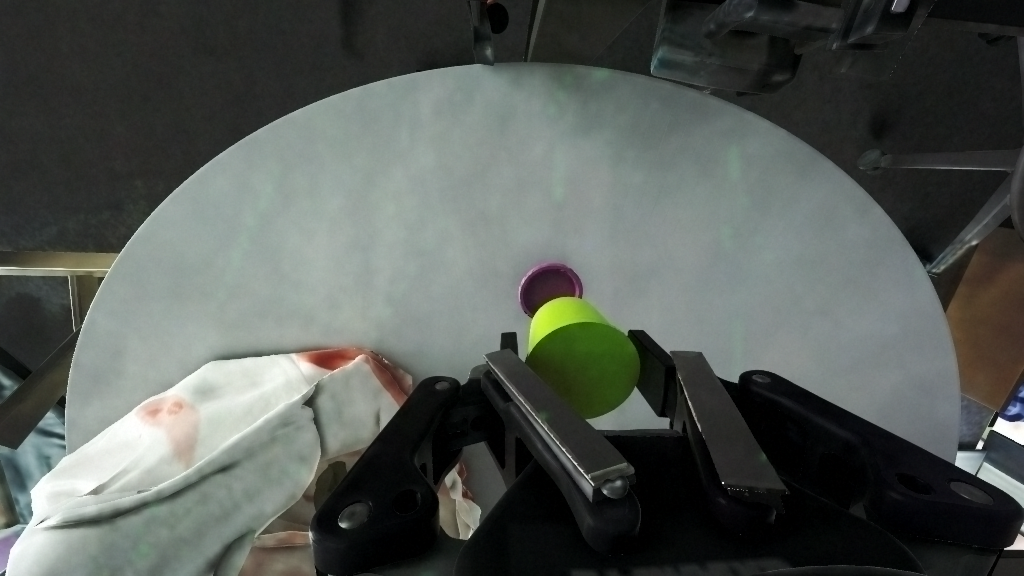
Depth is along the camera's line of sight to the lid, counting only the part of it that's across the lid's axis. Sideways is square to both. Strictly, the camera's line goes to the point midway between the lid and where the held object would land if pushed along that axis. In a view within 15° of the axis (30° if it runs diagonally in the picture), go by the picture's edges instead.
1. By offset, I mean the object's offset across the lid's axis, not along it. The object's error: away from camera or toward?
Toward the camera.
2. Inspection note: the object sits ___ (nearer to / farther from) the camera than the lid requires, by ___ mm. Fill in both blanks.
Nearer to, 12 mm
